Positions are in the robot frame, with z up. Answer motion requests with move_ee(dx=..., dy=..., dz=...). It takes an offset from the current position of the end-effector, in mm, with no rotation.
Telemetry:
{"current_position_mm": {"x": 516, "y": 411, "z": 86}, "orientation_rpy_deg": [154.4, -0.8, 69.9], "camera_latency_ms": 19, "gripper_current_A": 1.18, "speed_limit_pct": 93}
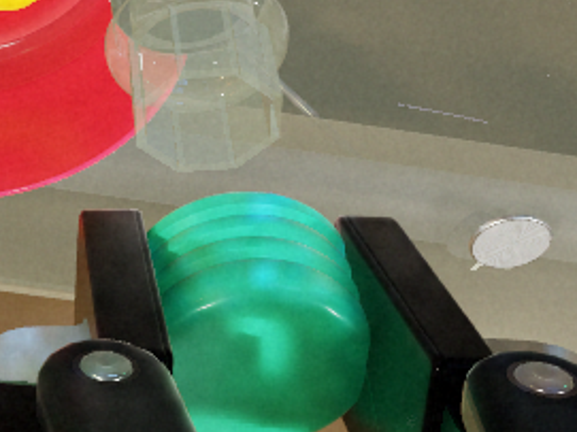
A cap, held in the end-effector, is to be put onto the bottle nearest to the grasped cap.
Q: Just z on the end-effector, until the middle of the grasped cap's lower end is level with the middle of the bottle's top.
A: move_ee(dx=0, dy=0, dz=-27)

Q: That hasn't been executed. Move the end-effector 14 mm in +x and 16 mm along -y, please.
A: move_ee(dx=14, dy=-16, dz=0)
